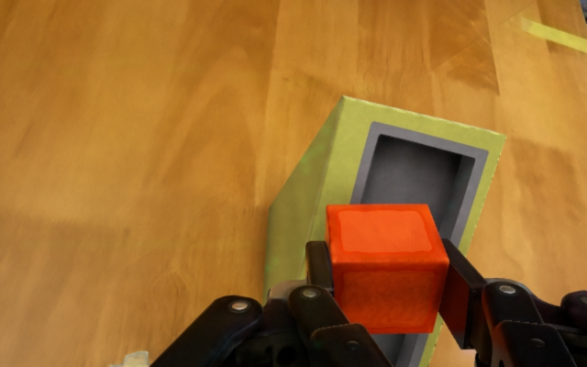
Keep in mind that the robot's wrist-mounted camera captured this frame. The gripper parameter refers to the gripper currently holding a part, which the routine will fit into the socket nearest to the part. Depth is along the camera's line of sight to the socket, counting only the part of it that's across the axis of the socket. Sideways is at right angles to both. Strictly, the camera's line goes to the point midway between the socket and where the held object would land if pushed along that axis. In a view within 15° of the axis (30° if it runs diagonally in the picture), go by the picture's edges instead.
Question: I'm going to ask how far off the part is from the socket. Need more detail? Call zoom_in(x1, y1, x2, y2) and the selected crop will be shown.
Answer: zoom_in(160, 20, 490, 350)
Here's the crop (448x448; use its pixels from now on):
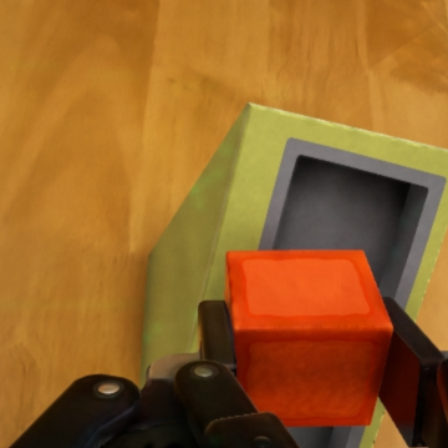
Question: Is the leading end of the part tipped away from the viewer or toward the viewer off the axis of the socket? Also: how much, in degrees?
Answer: toward, 24 degrees
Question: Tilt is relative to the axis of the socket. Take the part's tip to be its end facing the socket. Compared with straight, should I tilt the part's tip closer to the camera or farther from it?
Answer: Farther from the camera.
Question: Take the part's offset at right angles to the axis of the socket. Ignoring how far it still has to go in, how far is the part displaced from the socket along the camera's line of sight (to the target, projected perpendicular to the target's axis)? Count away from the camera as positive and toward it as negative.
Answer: +3.3 mm
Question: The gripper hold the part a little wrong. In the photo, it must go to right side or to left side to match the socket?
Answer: Right side
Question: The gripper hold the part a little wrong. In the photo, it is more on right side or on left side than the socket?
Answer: Left side
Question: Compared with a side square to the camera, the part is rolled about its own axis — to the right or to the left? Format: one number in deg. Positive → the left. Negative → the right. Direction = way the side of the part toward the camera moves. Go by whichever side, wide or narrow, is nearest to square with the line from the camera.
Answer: -14
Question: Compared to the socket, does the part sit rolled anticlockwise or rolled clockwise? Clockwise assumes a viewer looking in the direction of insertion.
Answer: anticlockwise
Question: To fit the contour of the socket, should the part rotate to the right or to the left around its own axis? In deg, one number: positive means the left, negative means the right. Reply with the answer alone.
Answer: -13
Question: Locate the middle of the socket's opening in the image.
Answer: x=344, y=235
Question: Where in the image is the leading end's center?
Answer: x=288, y=300
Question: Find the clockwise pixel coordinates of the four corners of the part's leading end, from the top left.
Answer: x=225, y=249, x=364, y=246, x=344, y=344, x=222, y=346
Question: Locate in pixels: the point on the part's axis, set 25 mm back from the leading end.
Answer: x=304, y=370
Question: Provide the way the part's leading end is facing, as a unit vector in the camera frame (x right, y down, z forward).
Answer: [-0.02, -0.60, 0.80]
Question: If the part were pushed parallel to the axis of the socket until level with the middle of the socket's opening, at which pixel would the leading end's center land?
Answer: x=281, y=276
